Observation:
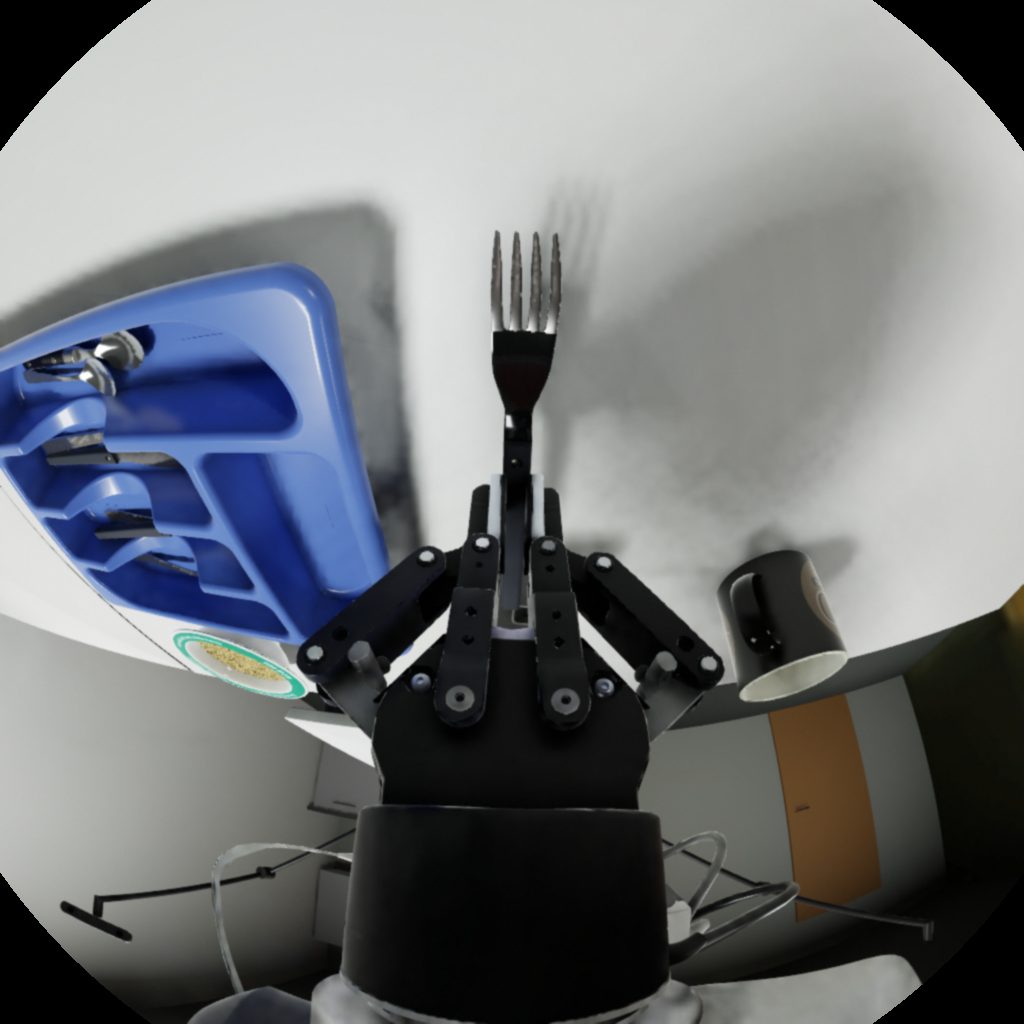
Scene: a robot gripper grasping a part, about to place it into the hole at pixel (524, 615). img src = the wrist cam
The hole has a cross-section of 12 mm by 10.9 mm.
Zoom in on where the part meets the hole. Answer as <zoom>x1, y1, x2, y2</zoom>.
<zoom>450, 550, 550, 650</zoom>
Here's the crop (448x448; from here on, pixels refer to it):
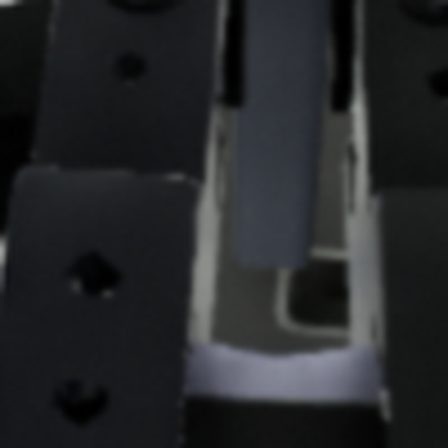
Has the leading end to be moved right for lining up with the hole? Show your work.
Leading end at (273, 243), hole at (332, 292)
Gap along the axis ≈ 15.0 mm
Pushed straight in, it lands at (271, 300)
Its miss has a component of 60.2 px left
Scale that way ≈ 7.46 px/mm
Offset = 60.2 / 7.46 = 8.1 mm
=> Yes
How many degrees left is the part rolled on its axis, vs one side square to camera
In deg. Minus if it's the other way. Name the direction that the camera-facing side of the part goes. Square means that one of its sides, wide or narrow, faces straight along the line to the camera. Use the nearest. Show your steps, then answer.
Across its leading end, its midline runs from (235, 240) to (312, 246)
Square to the camera, that would run from (235, 241) to (312, 244)
So it's rolled about 3° left
=> +3
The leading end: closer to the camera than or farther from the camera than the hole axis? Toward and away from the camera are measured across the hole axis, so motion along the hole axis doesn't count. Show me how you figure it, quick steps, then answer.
Leading end at (273, 243), hole at (332, 292)
Gap along the axis ≈ 15.0 mm
Pushed straight in, it lands at (271, 300)
Its miss has a component of 12.2 px closer to the camera
Scale that way ≈ 6.44 px/mm
Offset = 12.2 / 6.44 = 1.9 mm
=> Closer
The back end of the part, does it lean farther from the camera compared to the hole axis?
Yes
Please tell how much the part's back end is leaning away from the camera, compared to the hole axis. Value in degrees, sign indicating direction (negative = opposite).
+4
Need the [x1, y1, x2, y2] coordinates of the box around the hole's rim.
[284, 254, 378, 331]
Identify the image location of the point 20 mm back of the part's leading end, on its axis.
(277, 147)
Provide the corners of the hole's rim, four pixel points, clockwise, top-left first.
(291, 254), (378, 261), (373, 331), (284, 323)
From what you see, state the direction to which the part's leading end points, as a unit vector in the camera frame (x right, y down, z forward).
[-0.03, 0.73, 0.68]
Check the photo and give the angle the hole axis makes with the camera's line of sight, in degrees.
30
